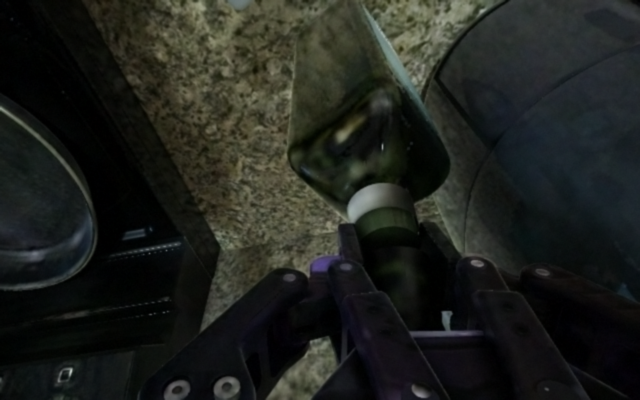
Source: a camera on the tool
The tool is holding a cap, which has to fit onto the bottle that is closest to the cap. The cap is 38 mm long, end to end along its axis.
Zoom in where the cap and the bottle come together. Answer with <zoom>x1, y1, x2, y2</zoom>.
<zoom>330, 200, 460, 330</zoom>
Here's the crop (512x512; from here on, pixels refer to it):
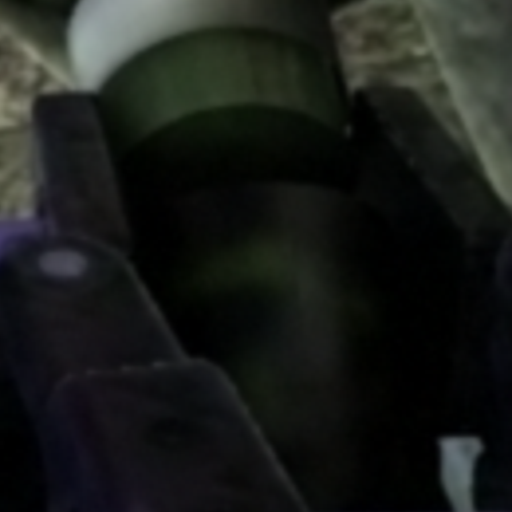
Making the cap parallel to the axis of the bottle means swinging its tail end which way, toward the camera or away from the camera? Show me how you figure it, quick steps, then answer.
If it were straight, the cap would be seen about 50° from end-on
It's seen about 63° from end-on
Its tail end leans 63 - 50 = 13° away from the camera, so its leading end points toward the camera
Final answer: toward
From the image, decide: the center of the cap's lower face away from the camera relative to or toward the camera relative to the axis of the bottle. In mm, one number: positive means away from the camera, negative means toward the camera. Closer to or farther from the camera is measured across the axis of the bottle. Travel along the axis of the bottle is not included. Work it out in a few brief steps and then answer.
Leading end at (244, 258), bottle at (232, 194)
Gap along the axis ≈ 9.1 mm
Pushed straight on, it lands at (230, 193)
Its miss has a component of 1.3 px toward the camera
Scale that way ≈ 6.25 px/mm
Offset = 1.3 / 6.25 = 0.2 mm
Final answer: -0.2
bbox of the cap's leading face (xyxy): [96, 182, 394, 323]
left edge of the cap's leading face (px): (98, 277)
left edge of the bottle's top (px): (107, 218)
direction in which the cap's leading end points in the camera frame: [-0.02, -0.79, 0.61]
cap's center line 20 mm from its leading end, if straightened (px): (280, 423)
